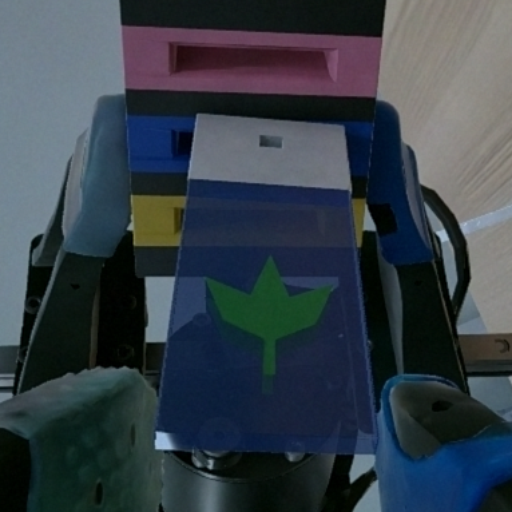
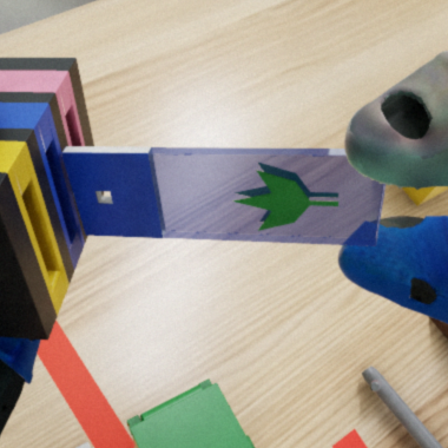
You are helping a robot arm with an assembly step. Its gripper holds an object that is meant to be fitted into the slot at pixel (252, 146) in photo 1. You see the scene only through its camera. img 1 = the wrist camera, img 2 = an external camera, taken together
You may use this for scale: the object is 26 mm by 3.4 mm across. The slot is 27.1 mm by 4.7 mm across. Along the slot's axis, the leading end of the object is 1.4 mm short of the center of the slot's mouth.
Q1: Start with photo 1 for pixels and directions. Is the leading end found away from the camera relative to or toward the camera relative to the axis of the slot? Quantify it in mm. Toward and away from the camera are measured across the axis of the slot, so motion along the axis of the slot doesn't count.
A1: toward, 4.3 mm
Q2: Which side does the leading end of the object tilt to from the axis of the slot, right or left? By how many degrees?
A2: right, 3°
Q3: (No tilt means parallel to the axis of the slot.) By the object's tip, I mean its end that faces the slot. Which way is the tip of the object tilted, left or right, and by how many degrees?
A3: Right, 3 degrees
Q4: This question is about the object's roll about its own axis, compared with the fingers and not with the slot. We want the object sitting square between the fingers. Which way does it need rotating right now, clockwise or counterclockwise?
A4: It needs rotating counterclockwise, by 7°.
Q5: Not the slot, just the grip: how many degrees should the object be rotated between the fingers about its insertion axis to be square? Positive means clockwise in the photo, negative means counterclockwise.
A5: -7°
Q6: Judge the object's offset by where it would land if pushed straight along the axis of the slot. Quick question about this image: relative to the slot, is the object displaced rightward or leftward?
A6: It's displaced rightward.
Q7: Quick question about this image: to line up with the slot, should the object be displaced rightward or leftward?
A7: It should be displaced leftward.
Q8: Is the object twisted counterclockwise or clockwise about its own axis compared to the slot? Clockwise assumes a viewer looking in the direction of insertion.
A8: clockwise
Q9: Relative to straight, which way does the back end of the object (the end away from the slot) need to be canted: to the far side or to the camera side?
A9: Camera side
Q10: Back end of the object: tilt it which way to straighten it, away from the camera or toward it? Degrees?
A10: Toward the camera, 3°
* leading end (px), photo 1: [270, 126]
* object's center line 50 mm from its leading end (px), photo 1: [269, 303]
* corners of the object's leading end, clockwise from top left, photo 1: [197, 112], [344, 124], [342, 141], [196, 129]
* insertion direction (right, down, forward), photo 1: [-0.14, -0.58, 0.80]
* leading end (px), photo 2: [75, 193]
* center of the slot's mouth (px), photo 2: [62, 194]
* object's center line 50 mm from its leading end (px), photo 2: [269, 197]
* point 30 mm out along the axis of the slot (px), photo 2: [181, 198]
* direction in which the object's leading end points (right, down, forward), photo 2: [-0.98, -0.05, 0.21]
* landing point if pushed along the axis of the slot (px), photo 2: [70, 193]
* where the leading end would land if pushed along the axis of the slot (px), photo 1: [270, 123]
